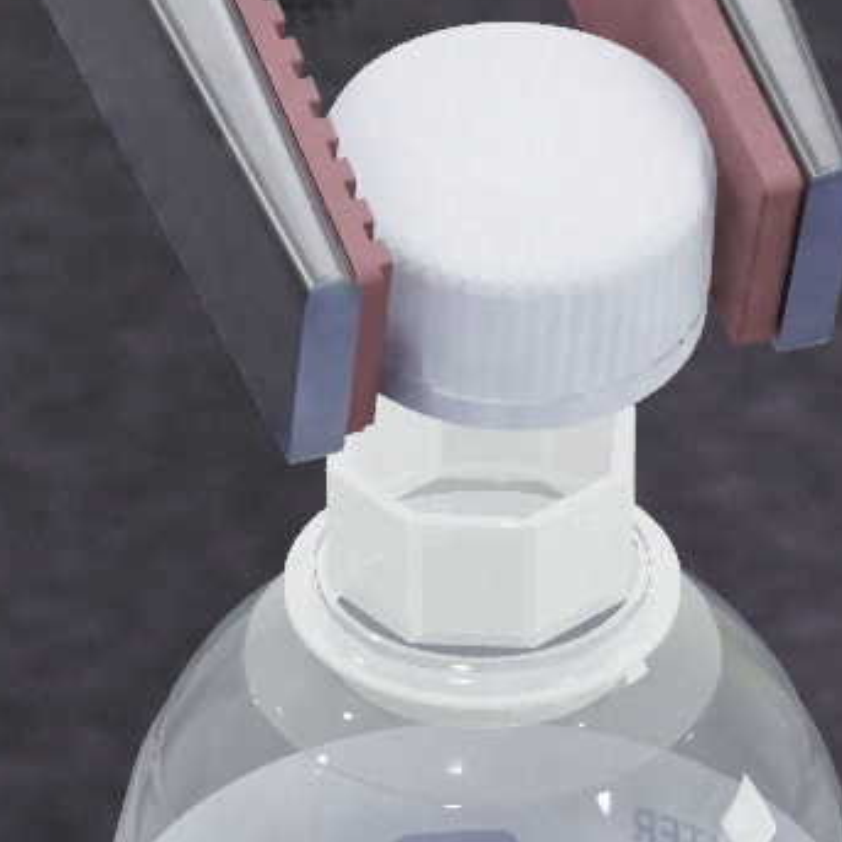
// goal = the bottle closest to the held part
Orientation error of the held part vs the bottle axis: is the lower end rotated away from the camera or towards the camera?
away
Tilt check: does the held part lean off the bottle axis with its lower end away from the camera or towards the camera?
away
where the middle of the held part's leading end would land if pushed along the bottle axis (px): [508, 443]
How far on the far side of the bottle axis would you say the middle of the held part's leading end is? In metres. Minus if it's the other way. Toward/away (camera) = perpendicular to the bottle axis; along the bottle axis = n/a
-0.0009
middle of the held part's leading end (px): [508, 291]
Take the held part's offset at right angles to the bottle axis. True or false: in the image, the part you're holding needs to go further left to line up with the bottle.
True
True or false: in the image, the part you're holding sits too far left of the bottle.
False
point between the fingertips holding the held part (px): [563, 298]
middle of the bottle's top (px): [481, 437]
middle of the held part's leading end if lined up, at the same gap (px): [480, 285]
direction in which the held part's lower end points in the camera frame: [-0.02, 0.71, 0.71]
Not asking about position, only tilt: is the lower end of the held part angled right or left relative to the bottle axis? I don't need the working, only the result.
left
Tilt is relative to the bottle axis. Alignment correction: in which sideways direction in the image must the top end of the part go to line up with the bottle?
Left
